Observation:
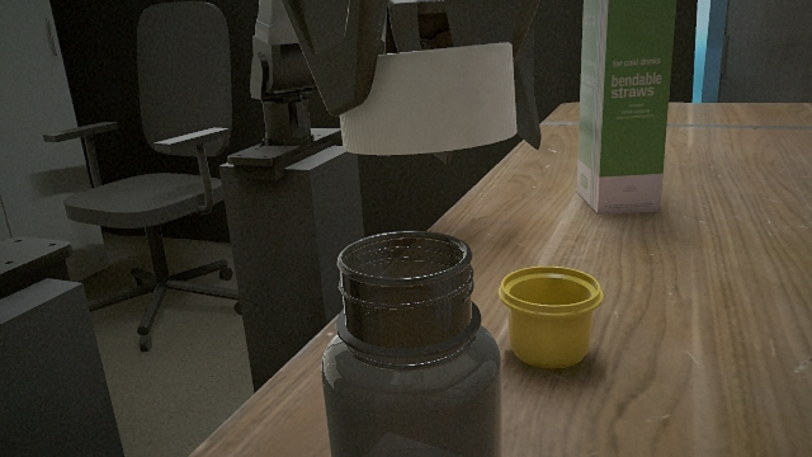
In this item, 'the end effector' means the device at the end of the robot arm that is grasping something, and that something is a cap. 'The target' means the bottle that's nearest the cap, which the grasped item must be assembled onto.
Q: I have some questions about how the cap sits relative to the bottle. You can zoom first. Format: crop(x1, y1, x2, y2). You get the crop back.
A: crop(250, 50, 620, 420)
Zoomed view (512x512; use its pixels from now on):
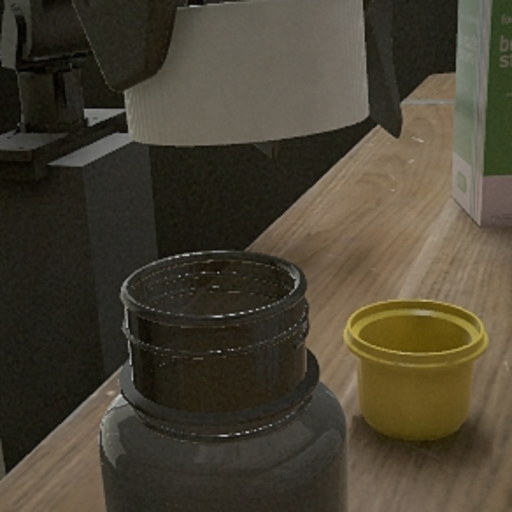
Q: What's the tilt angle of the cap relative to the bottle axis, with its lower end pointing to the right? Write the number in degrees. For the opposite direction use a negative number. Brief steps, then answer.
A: Lower end at (248, 124)
10 mm back along its center line: (242, 59)
If it were straight, that would be at (245, 59)
The difference has a component of 2.7 px to the left
At about 6.54 px/mm, that's 2.7 / 6.54 = 0.4 mm
Its upper end leans asin(0.4 / 10) = 2° that way, so its lower end points to the right
=> 2
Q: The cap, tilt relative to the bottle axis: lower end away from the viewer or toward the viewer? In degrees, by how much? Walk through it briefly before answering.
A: If it were straight, the cap would be seen about 79° from end-on
It's seen about 82° from end-on
Its upper end leans 82 - 79 = 3° away from the viewer, so its lower end points toward the viewer
=> 3 deg toward
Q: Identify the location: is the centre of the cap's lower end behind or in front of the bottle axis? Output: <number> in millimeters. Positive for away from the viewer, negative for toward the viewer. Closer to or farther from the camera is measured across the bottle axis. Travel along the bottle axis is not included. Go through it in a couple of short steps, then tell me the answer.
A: Lower end at (248, 124), bottle at (213, 280)
Gap along the axis ≈ 29.4 mm
Pushed straight on, it lands at (255, 298)
Its miss has a component of 20.1 px toward the viewer
Scale that way ≈ 2.17 px/mm
Offset = 20.1 / 2.17 = 9.3 mm
=> -9.3
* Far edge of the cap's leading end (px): (245, 109)
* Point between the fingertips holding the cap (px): (246, 65)
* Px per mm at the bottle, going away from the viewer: 2.1
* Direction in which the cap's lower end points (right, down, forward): [0.10, 0.96, 0.27]
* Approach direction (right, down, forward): [0.06, 0.94, 0.33]
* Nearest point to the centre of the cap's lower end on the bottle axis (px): (203, 115)
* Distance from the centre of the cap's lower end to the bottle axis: 11.7 mm
